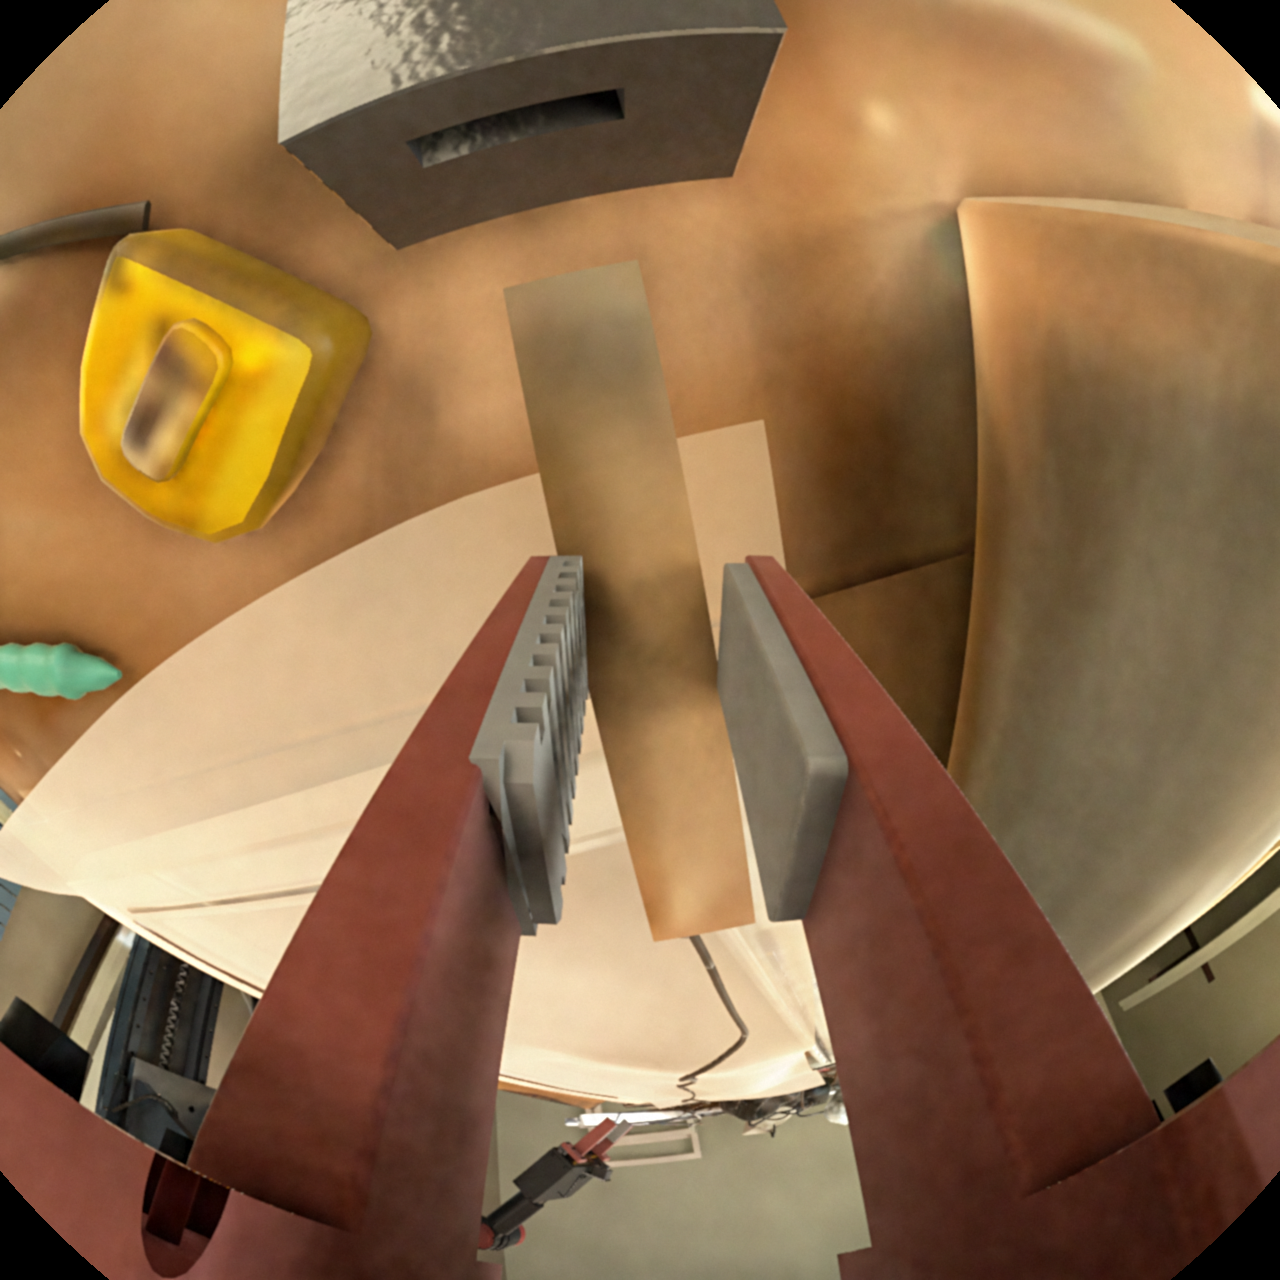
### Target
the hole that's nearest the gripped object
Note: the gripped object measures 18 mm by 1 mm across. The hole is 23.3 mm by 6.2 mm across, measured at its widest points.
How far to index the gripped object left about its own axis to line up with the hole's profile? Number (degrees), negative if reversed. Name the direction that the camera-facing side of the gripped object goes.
0
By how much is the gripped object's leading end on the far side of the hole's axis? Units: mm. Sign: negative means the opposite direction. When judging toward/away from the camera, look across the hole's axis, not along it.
19
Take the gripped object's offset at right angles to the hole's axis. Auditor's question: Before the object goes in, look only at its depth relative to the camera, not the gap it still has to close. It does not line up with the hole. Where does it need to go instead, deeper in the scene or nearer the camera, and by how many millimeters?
Nearer the camera, 19 mm
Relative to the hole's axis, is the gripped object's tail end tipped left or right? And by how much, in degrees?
0°
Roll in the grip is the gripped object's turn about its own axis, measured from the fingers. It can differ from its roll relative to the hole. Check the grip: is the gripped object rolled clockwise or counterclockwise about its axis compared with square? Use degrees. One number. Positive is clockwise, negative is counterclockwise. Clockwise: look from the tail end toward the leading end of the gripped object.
1
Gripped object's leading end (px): (570, 273)
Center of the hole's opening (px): (517, 124)
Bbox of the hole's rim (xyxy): [405, 87, 624, 168]
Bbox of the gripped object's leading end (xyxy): [502, 259, 637, 291]
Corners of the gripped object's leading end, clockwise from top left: (502, 288), (637, 259), (637, 262), (504, 291)
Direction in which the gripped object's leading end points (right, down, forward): [-0.20, -0.95, -0.25]
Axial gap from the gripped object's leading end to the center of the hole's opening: 13 mm
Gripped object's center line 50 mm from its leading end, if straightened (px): (646, 635)
